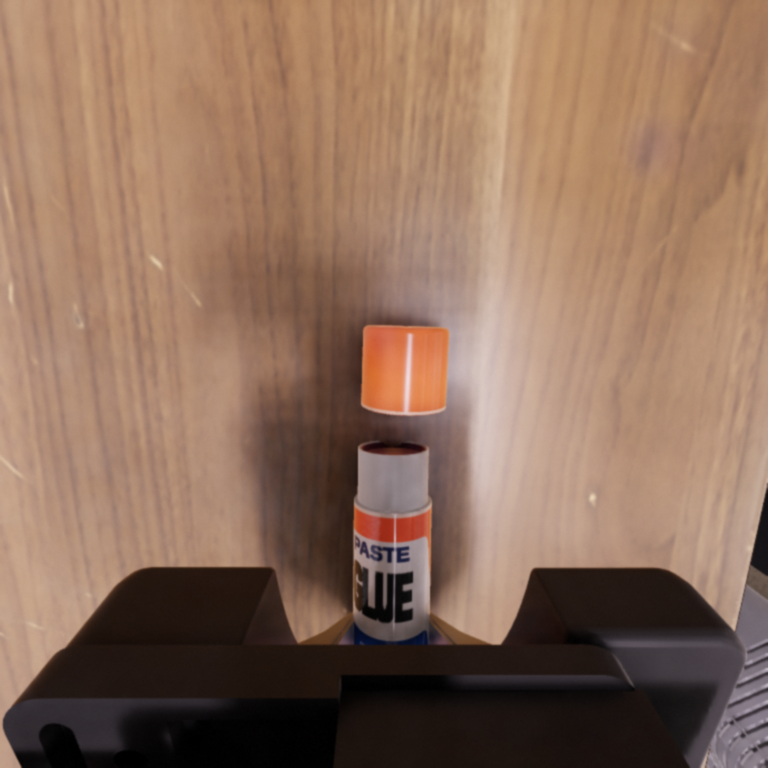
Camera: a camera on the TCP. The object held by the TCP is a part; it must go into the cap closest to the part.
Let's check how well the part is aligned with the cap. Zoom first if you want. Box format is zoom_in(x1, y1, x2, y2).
zoom_in(230, 350, 620, 740)
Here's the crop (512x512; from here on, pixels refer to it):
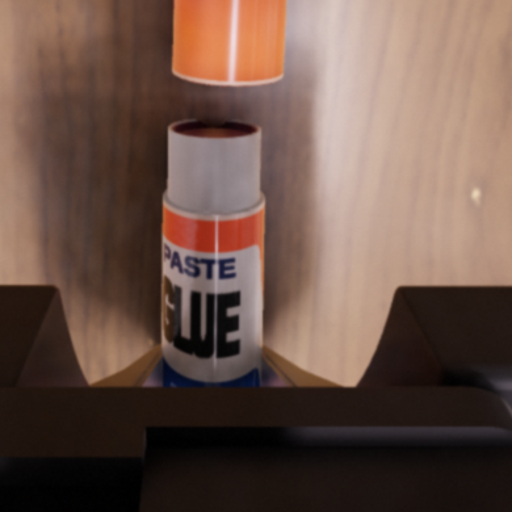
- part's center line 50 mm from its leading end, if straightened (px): x=208, y=299
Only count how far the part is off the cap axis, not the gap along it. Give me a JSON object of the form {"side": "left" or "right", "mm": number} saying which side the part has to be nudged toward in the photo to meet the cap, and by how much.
{"side": "right", "mm": 3}
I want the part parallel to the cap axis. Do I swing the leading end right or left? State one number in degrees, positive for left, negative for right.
-1
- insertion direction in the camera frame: [0.03, -0.99, -0.17]
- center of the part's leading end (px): x=214, y=127
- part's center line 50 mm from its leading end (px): x=212, y=312
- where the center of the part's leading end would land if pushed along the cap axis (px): x=216, y=68
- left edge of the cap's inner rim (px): x=176, y=70
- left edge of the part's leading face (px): x=168, y=126
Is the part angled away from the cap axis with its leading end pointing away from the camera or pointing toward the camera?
away
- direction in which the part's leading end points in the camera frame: [0.01, -1.00, -0.06]
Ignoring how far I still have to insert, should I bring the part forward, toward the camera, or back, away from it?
I should bring it forward.
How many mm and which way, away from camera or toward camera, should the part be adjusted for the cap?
4 mm toward the camera.
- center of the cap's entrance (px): x=227, y=72
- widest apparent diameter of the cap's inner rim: 103 px
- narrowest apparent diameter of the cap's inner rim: 23 px
